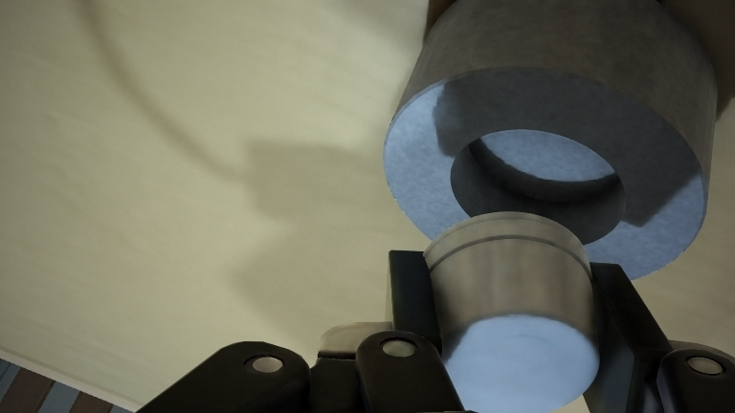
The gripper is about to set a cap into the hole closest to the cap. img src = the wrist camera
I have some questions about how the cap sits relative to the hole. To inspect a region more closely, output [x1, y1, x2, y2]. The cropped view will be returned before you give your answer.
[330, 53, 690, 413]
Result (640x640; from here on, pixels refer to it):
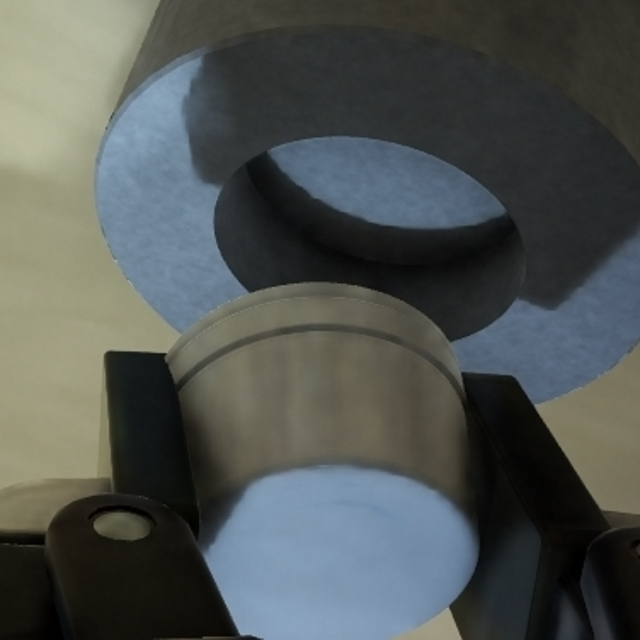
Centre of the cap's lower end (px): (305, 393)
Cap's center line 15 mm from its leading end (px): (318, 500)
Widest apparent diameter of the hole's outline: 317 px
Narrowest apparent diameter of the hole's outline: 204 px
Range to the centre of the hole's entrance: 18.1 cm
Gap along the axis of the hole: 21.4 mm
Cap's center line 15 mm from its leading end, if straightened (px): (274, 509)
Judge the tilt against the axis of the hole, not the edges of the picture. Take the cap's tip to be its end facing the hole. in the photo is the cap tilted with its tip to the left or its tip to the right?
left
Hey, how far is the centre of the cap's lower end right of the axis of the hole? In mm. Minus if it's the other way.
-2.3
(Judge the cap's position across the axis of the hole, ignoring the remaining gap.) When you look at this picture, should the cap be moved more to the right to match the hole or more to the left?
right
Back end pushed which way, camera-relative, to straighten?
Away from the camera.
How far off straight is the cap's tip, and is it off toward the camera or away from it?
11°, away from the camera
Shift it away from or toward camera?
Toward
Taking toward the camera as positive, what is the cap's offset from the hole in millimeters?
-0.7 mm
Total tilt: 19 degrees
